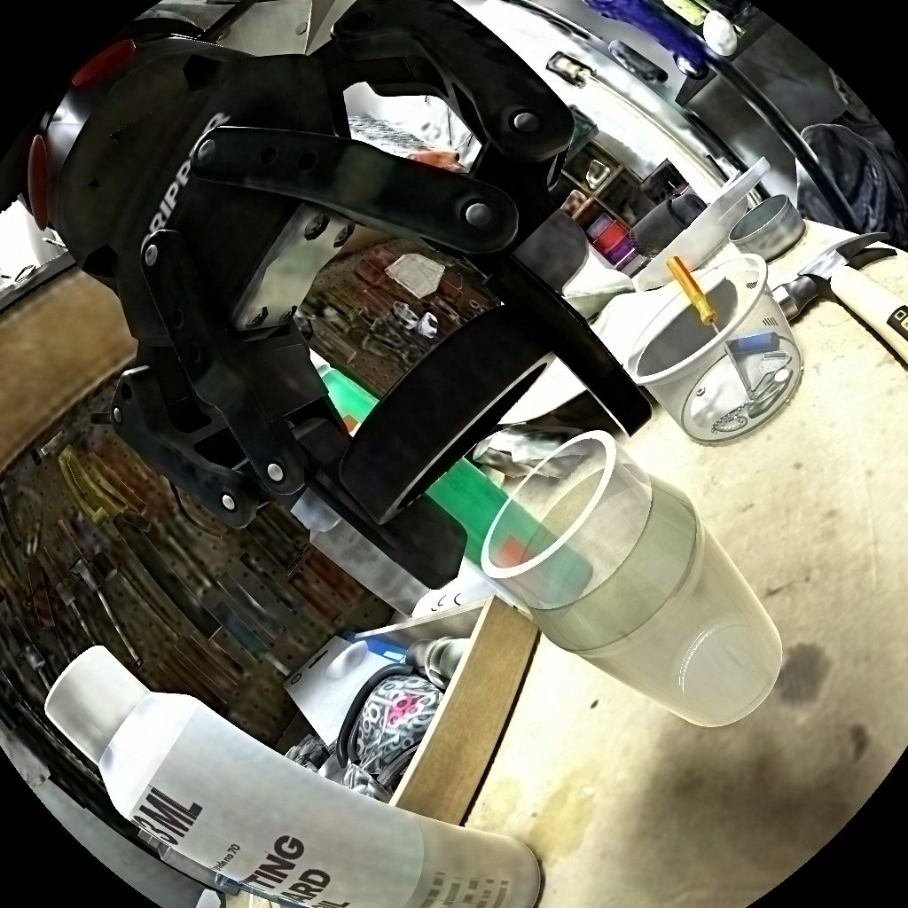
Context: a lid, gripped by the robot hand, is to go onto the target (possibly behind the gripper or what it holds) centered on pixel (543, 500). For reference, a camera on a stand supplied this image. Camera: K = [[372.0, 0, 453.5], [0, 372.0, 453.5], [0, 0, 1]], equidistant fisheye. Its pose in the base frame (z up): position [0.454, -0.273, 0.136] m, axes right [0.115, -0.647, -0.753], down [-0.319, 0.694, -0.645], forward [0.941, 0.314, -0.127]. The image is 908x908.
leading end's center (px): (473,437)
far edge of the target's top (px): (522,481)
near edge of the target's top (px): (577,530)
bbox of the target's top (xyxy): [481, 430, 616, 578]
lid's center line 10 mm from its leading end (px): (438,402)
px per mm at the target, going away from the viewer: 1.7
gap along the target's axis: 21 mm
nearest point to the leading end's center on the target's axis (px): (471,436)
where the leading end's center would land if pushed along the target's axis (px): (547,503)

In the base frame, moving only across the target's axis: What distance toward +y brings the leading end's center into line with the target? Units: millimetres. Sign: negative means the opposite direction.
1

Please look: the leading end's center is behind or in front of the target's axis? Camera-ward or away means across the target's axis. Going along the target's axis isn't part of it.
in front

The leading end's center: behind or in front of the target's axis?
in front

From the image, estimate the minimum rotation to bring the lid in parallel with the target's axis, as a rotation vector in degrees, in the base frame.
[-1, -13, 0]

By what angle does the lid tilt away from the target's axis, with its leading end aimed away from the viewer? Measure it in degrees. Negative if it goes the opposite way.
-12

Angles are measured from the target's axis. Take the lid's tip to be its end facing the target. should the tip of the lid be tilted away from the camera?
yes

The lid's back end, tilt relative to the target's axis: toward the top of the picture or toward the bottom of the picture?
up

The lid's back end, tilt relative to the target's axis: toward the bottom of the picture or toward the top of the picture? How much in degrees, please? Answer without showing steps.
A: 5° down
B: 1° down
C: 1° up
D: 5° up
D

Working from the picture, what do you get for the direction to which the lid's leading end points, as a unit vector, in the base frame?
[-0.22, 0.02, -0.97]

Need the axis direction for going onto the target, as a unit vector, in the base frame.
[0.00, 0.00, -1.00]
